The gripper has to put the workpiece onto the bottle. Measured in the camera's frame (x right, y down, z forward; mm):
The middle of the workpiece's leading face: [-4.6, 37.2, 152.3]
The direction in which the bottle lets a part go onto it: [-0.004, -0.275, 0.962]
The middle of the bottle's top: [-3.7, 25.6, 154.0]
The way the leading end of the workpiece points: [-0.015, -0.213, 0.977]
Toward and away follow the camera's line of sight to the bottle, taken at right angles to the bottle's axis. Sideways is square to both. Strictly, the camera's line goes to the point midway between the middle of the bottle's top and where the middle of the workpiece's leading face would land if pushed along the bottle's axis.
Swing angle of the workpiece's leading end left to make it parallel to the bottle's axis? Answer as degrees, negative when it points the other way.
0

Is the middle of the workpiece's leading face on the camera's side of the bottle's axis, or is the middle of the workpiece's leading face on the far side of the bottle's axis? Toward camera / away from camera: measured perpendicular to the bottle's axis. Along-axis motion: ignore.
far side

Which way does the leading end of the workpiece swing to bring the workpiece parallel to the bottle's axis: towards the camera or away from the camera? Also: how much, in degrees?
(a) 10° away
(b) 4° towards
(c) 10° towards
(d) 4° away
b

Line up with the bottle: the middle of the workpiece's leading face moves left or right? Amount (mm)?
0 mm
